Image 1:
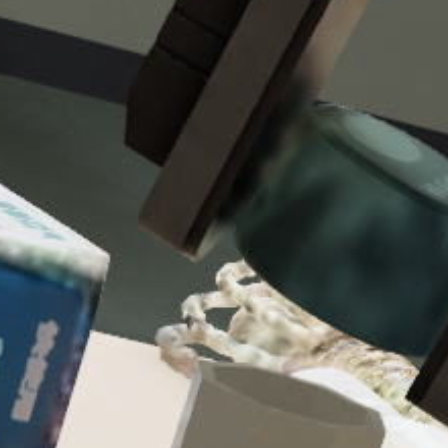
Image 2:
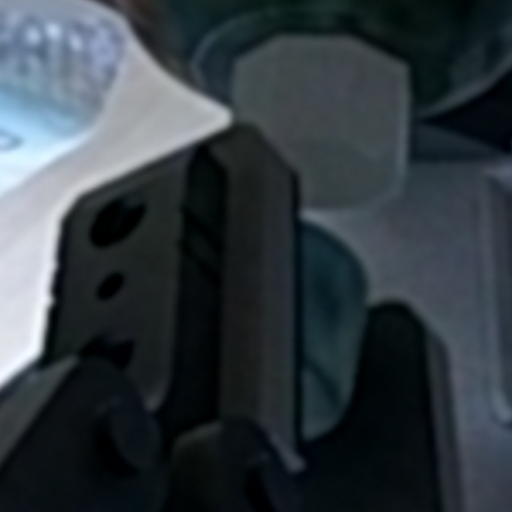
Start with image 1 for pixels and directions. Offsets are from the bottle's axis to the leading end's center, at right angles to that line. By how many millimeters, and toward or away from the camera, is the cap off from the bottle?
6 mm away from the camera.

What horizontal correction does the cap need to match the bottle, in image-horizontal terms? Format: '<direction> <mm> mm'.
left 1 mm

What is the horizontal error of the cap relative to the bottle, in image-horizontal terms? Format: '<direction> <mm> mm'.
right 1 mm

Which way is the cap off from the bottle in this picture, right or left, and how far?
Right, 1 mm

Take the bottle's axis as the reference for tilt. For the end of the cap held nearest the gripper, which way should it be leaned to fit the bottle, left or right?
left

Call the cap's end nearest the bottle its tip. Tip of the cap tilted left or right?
Left

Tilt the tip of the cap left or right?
Right

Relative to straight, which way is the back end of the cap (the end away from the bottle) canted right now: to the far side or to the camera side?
Camera side

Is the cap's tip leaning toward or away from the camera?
It's leaning away from the camera.
